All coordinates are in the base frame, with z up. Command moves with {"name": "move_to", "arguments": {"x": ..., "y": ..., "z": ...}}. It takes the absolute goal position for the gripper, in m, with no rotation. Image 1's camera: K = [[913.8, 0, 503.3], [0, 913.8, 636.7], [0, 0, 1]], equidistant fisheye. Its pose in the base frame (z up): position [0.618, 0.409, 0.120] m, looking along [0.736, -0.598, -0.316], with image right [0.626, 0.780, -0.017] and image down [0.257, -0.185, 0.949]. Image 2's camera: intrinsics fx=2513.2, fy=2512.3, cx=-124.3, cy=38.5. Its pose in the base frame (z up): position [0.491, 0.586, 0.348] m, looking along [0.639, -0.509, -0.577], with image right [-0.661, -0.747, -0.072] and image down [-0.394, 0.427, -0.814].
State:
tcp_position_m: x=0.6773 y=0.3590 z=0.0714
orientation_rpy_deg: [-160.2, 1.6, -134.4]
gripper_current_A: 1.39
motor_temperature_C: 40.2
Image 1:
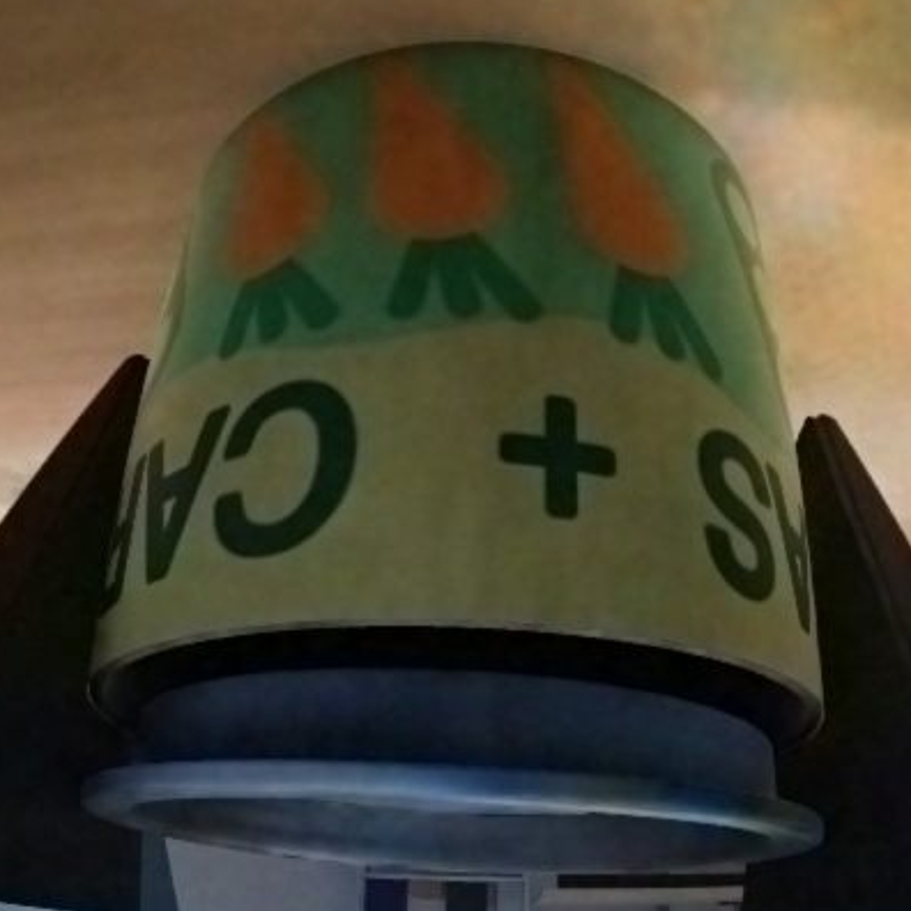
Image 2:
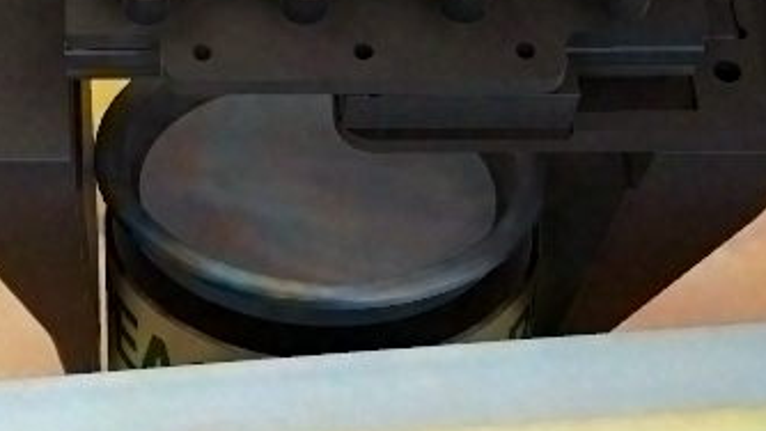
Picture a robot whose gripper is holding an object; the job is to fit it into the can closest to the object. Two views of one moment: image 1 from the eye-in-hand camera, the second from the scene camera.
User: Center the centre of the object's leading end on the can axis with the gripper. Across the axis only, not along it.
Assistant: {"name": "move_to", "arguments": {"x": 0.6741, "y": 0.3618, "z": 0.0714}}
